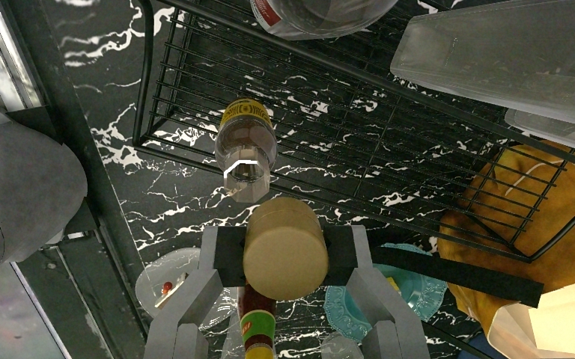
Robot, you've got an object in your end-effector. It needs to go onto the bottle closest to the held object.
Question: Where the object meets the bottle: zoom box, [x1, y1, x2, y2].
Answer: [170, 100, 380, 310]
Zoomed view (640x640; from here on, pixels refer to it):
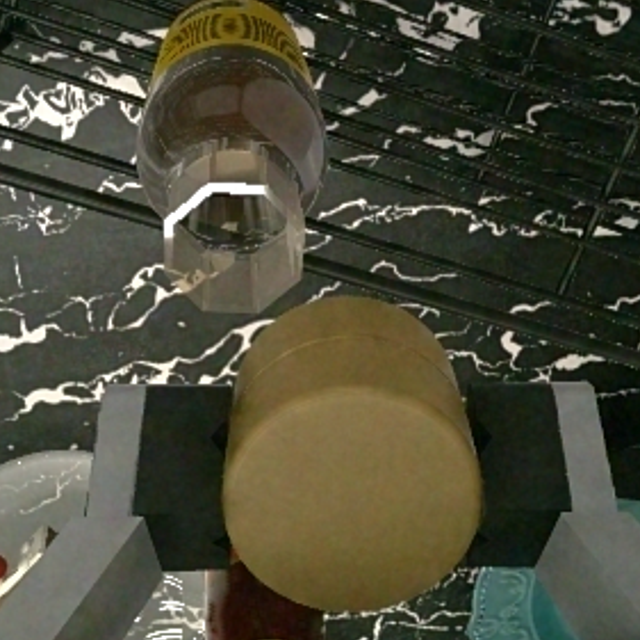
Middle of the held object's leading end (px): x=345, y=396
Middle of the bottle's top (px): x=234, y=250
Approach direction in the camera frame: [-0.12, -0.37, 0.92]
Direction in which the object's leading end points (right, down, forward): [-0.05, -0.32, 0.95]
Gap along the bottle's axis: 36 mm
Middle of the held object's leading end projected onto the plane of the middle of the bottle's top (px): x=322, y=285
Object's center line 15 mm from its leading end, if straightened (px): x=358, y=460
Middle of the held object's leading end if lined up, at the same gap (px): x=235, y=356
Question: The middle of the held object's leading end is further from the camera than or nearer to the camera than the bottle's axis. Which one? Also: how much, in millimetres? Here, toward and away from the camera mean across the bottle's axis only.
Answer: 8 mm further
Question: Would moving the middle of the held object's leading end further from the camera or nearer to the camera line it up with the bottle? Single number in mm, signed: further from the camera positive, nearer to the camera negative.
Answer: -8
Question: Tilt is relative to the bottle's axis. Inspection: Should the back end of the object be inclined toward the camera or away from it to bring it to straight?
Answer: The back end should be inclined 4° away from the camera.
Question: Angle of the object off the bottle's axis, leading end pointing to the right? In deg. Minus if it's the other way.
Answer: 4
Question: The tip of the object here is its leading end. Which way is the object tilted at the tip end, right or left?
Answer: Right
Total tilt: 5°
